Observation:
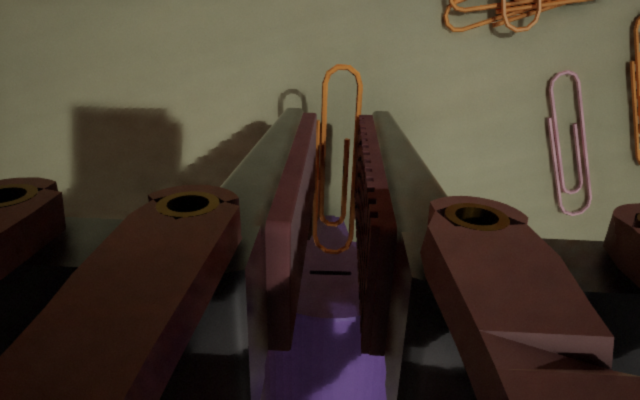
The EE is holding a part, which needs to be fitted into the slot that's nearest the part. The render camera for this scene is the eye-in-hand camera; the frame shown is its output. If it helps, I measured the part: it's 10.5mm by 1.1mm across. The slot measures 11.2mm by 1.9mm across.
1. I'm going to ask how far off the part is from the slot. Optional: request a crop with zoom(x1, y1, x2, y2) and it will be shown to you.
zoom(240, 140, 430, 330)
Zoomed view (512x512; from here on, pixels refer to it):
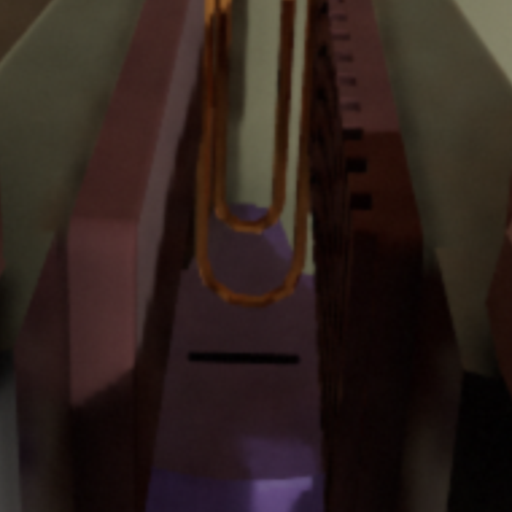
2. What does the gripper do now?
Roll the part 6° counterclockwise, as seen from its tail end. Then push it straight in.
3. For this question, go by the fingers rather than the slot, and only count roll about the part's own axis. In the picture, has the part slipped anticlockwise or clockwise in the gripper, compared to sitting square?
clockwise
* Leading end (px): [247, 306]
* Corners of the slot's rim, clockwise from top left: [185, 351], [301, 354], [301, 364], [184, 361]
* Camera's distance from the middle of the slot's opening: 12.5 cm
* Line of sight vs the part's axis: 59°
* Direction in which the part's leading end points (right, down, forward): [-0.03, 0.91, 0.41]
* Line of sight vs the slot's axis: 59°
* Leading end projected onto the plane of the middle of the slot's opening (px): [246, 357]
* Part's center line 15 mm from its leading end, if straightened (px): [252, 160]
